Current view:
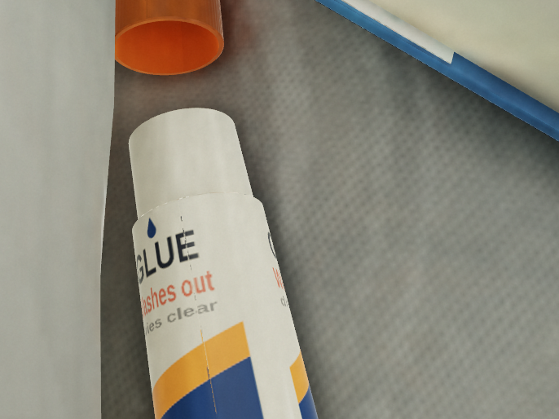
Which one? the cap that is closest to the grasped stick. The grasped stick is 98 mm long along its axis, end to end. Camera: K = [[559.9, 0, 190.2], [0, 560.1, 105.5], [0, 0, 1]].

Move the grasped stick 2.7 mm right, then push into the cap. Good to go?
Not yet. That move goes the wrong way. Swing the grasped stick's back end 7° left and 8° away from the camera, pivoting on its leading end. Shift the grasped stick 2.7 mm left. Then guide it straight in.
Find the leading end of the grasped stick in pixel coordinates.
[182, 137]
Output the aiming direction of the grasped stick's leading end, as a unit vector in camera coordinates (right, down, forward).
[-0.17, -0.83, 0.53]
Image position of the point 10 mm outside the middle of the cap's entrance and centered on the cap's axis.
[168, 87]
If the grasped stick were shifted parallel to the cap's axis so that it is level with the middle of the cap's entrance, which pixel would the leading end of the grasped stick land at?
[178, 47]
